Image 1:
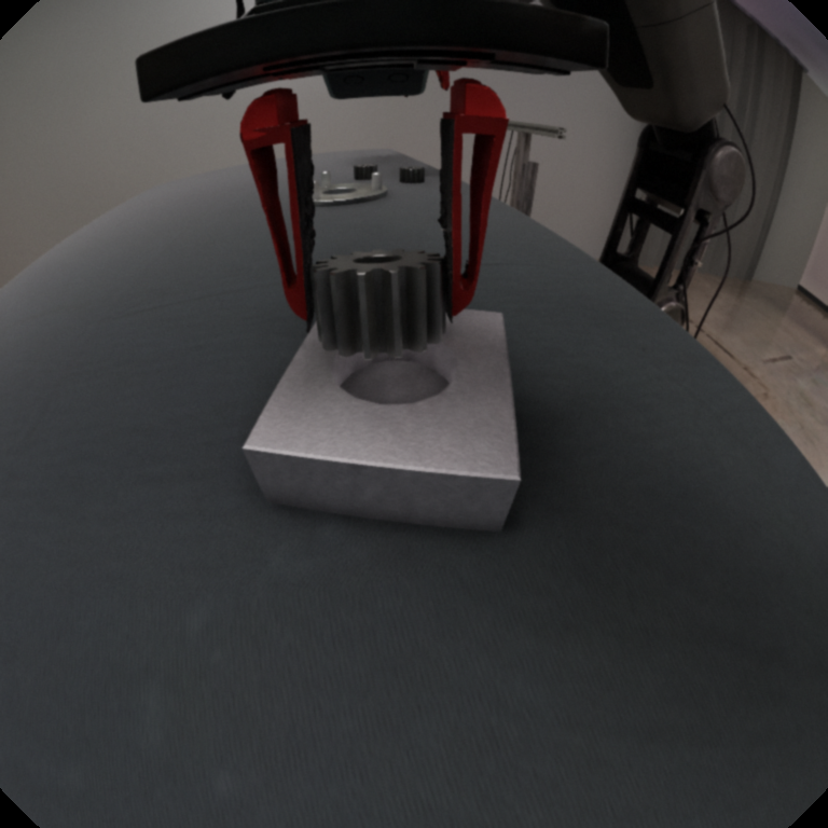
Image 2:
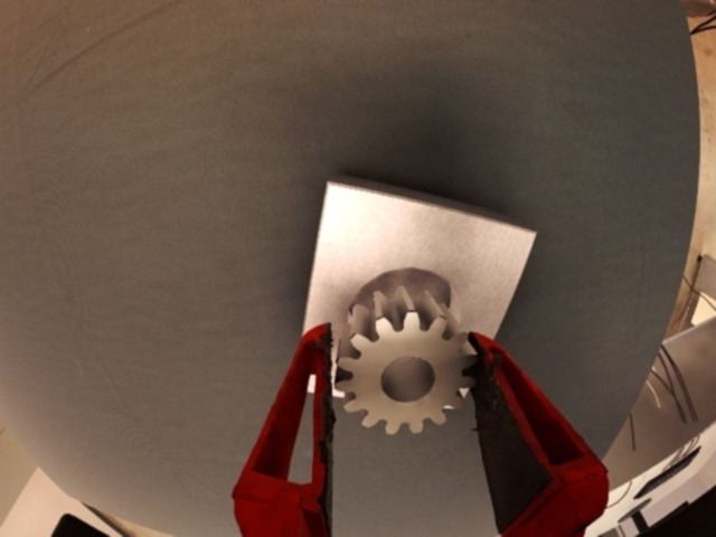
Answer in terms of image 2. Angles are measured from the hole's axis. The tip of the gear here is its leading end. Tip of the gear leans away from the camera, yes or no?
Yes
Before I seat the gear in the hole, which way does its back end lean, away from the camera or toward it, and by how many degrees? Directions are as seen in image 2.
Toward the camera, by 11 degrees.
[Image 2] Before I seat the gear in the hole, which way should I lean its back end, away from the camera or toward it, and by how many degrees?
Away from the camera, by 11 degrees.
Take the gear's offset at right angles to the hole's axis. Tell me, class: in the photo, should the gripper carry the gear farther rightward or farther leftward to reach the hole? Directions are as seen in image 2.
It should carry it farther rightward.
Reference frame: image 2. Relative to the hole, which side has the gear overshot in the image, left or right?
Left
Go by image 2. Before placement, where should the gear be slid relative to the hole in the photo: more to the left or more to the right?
It should be slid more to the right.
